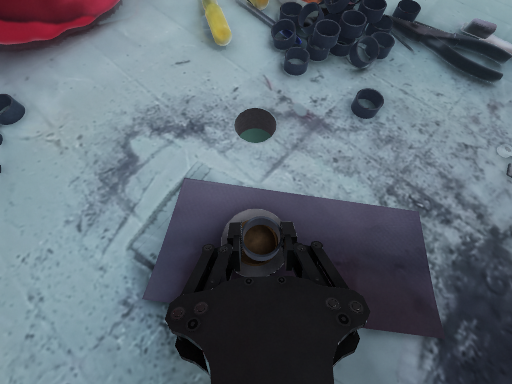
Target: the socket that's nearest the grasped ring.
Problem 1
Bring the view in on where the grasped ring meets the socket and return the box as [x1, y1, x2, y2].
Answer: [210, 200, 310, 300]
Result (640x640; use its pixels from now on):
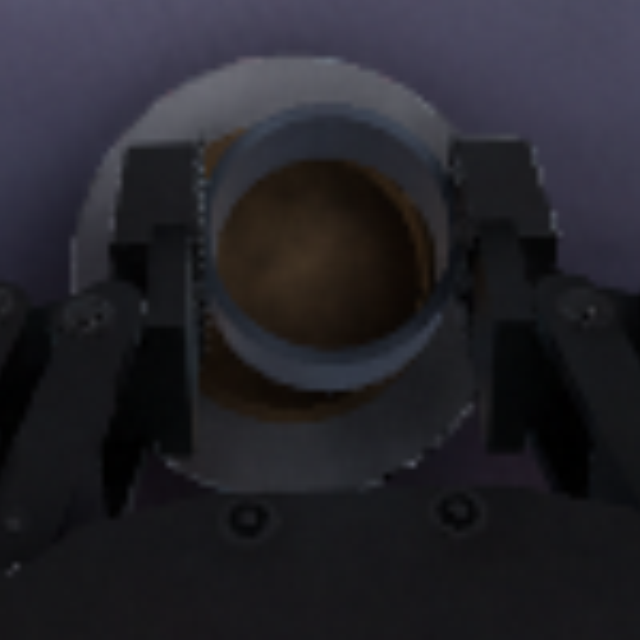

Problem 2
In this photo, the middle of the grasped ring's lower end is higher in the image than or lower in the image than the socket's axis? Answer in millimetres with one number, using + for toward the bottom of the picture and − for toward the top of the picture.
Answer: 0.3

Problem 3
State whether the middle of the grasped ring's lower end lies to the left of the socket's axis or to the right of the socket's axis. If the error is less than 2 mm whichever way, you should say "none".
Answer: right

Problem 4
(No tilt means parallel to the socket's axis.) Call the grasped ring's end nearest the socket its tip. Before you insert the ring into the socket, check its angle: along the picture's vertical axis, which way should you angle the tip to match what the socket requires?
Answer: Up

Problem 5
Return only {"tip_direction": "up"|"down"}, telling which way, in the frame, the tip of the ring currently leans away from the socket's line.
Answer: {"tip_direction": "down"}

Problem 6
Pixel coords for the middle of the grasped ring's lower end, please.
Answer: (326, 263)

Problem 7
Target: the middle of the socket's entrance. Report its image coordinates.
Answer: (291, 266)

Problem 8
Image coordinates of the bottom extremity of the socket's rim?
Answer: (291, 408)

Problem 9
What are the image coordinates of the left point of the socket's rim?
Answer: (155, 266)

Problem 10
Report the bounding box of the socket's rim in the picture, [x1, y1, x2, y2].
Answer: [155, 133, 426, 408]

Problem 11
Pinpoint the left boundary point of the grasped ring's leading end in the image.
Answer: (201, 263)

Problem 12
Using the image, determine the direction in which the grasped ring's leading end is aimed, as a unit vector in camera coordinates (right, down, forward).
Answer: [-0.01, 0.46, 0.89]

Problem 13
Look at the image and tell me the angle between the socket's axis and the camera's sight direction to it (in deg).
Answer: 8.9

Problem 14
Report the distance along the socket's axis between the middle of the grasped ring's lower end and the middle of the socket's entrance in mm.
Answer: Unclear from nearly end-on: roughly 0 to 9 mm. A side view would help.

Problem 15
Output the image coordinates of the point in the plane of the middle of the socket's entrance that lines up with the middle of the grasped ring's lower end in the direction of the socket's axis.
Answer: (325, 268)
